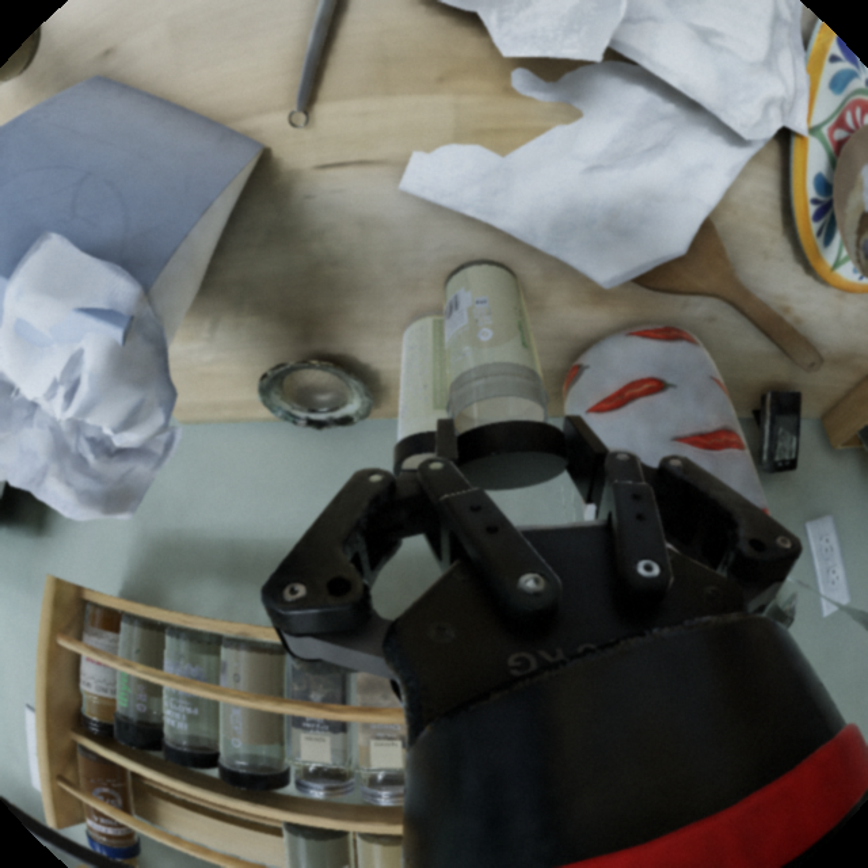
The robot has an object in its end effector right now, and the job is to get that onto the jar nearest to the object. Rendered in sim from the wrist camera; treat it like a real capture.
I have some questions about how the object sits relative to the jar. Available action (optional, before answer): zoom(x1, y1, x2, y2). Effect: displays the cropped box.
zoom(430, 330, 600, 500)
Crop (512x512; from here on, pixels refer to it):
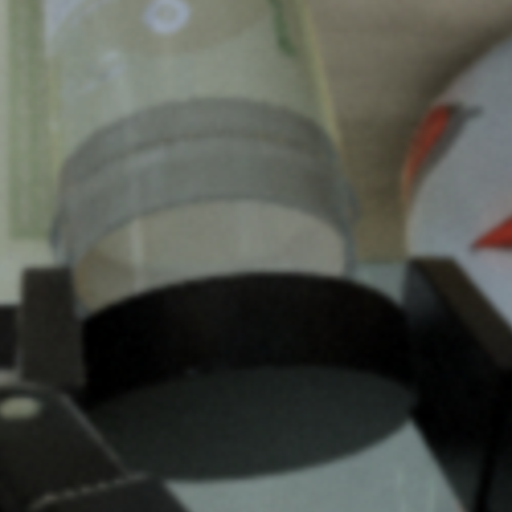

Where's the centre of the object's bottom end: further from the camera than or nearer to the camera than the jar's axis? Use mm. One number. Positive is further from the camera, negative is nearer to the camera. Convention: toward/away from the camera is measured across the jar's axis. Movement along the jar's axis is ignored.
-4.0

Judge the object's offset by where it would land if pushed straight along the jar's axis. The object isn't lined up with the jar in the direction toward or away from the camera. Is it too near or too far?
Too near

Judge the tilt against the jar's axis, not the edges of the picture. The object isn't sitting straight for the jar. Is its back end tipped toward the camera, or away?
Away
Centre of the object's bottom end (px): [231, 350]
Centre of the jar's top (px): [211, 280]
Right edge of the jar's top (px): [361, 262]
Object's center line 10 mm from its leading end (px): [238, 413]
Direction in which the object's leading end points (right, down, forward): [-0.03, -0.91, 0.42]
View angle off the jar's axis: 59°
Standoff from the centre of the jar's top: 14.7 mm
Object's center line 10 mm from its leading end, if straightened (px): [238, 411]
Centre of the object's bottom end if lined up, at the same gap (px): [220, 363]
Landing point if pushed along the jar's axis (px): [221, 265]
